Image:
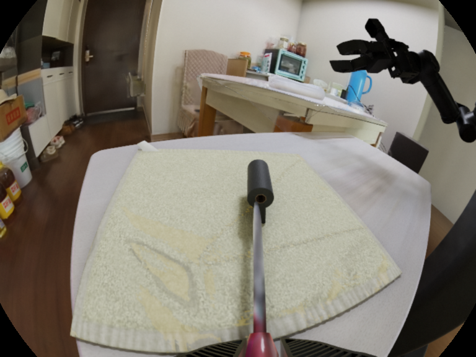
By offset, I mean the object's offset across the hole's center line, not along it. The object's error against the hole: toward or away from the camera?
Away
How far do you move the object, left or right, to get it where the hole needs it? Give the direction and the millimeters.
4 mm right
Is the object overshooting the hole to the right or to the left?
left
